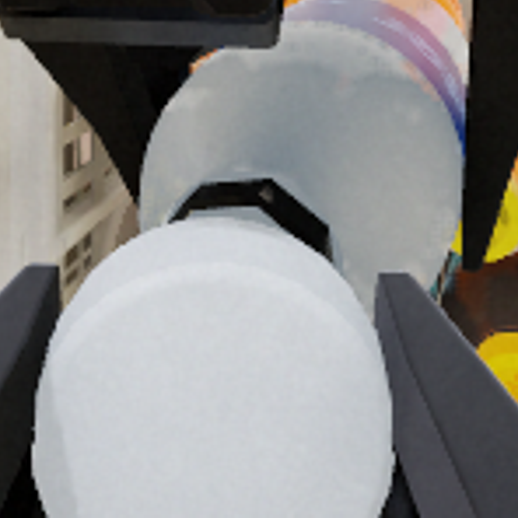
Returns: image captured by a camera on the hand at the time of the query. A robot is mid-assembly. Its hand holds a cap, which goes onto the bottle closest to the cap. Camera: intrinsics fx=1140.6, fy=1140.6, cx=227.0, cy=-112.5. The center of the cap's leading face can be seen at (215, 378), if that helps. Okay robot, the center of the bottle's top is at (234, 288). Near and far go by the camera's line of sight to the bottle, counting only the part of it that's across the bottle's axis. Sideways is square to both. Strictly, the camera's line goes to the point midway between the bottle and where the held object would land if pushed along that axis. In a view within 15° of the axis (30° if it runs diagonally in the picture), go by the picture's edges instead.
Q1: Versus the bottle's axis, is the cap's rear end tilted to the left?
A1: No

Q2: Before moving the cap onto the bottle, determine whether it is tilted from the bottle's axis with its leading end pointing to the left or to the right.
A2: Left

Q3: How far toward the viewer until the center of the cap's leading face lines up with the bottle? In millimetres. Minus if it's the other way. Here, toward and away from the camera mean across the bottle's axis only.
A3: -9

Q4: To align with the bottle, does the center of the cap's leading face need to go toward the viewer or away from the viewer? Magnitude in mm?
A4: 9 mm away

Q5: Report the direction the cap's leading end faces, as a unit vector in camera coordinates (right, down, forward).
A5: [0.01, -0.04, 1.00]

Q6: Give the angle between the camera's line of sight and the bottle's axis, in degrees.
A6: 23

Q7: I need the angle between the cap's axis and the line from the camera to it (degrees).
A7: 25

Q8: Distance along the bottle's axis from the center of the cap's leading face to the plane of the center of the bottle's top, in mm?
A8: 41 mm

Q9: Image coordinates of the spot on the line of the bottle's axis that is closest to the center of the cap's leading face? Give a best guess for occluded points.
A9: (140, 441)

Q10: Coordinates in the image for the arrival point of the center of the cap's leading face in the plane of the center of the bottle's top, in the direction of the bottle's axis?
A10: (290, 241)

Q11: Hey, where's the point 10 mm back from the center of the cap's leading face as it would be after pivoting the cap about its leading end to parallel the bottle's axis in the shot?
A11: (187, 430)
